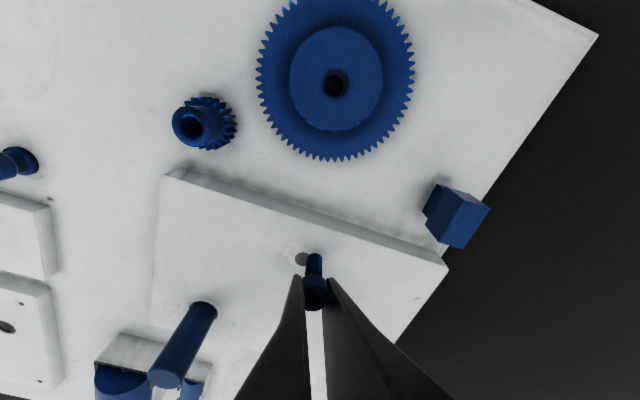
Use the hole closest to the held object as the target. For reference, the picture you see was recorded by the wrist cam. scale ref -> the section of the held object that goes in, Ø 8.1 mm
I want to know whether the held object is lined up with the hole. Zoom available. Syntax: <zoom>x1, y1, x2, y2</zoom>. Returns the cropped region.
<zoom>260, 220, 360, 320</zoom>
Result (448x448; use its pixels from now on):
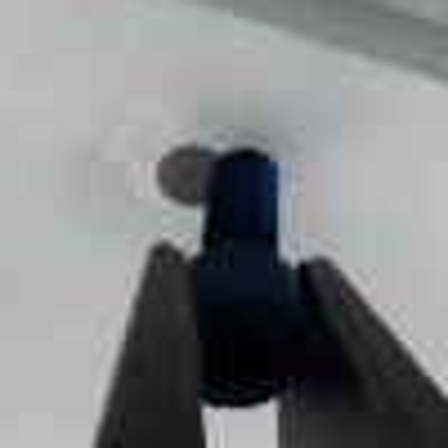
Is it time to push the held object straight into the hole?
No. Swing the held object's back end 5 degrees away from the camera, pivoting on its leading end. Shift the held object 5.8 mm left and 2.3 mm away from the camera. Then slide it straight in.
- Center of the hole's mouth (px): (194, 177)
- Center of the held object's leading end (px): (244, 175)
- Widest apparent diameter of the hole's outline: 76 px
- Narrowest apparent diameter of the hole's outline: 61 px
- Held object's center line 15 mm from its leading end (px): (239, 260)
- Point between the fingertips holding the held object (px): (227, 273)
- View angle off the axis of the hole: 39 degrees
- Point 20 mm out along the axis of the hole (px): (175, 305)
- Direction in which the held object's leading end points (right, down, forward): [0.01, -0.33, 0.94]
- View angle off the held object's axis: 34 degrees
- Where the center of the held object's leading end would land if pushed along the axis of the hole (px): (245, 166)
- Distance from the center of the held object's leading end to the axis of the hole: 6.2 mm
